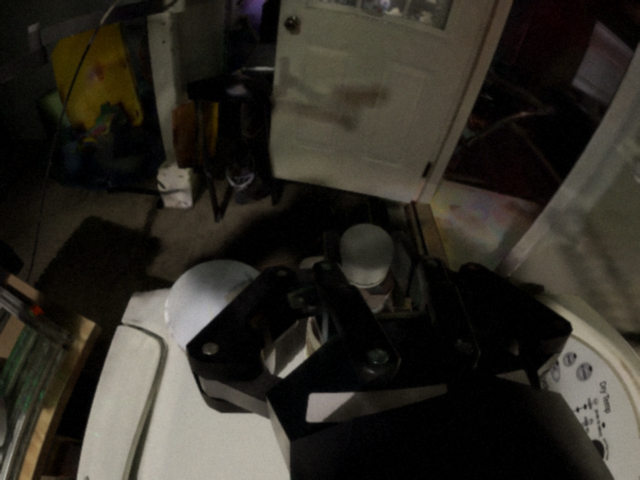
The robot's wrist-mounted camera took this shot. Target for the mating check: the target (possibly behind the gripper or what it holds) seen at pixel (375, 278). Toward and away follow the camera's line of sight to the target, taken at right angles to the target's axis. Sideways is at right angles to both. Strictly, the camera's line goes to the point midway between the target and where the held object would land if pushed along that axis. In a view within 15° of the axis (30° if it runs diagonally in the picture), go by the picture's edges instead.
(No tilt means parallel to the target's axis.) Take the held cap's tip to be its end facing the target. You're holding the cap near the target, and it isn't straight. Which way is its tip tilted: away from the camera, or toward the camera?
away

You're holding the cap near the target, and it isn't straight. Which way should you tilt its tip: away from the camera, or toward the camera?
toward

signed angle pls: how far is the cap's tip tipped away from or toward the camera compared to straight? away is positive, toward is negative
+9°

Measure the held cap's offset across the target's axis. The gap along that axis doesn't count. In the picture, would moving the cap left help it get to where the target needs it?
No

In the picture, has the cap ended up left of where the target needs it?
Yes
